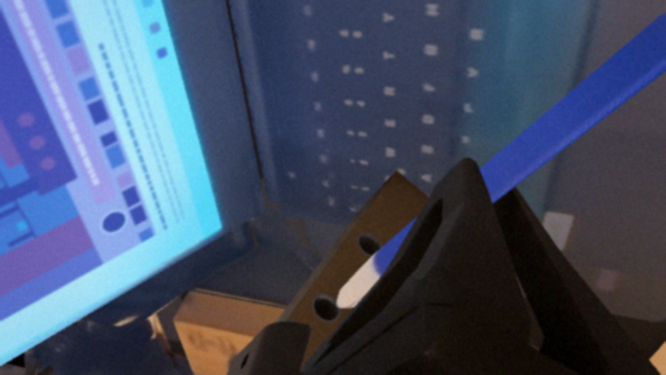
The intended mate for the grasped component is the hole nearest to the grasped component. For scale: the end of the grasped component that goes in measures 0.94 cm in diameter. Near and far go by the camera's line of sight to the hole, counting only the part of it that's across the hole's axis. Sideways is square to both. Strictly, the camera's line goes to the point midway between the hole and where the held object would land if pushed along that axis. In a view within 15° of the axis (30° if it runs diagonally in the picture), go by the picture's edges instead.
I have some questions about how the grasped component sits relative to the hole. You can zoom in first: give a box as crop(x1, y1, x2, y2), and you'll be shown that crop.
crop(270, 235, 410, 375)
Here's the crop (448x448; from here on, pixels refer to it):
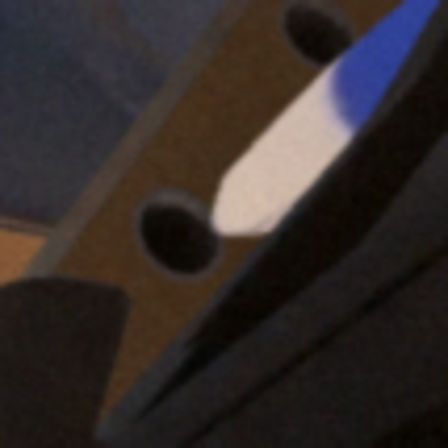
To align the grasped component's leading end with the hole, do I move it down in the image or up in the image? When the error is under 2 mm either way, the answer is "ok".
up
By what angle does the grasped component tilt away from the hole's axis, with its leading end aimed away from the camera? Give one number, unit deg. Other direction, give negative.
2
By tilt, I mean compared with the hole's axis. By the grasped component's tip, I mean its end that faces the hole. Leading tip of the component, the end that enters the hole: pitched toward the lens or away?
Away
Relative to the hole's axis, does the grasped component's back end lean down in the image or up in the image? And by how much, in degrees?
2° down
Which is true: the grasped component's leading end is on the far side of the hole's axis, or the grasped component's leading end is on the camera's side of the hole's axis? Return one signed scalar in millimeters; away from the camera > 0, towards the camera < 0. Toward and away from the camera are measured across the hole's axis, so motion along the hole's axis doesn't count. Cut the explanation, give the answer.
-4.6
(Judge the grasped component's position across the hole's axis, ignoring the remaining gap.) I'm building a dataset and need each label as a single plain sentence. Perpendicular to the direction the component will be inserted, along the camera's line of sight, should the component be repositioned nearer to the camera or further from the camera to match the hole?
It should be repositioned further from the camera.
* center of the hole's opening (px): [179, 234]
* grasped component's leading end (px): [221, 224]
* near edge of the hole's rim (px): [152, 257]
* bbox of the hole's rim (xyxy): [140, 195, 217, 273]
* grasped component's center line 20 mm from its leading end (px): [306, 156]
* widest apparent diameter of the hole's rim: 87 px
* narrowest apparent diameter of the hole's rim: 68 px
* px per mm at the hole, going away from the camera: 6.6
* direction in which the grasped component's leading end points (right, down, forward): [-0.45, 0.51, 0.73]
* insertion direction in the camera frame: [-0.45, 0.54, 0.71]
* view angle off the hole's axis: 37°
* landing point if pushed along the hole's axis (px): [169, 270]
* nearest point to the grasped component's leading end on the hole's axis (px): [230, 187]
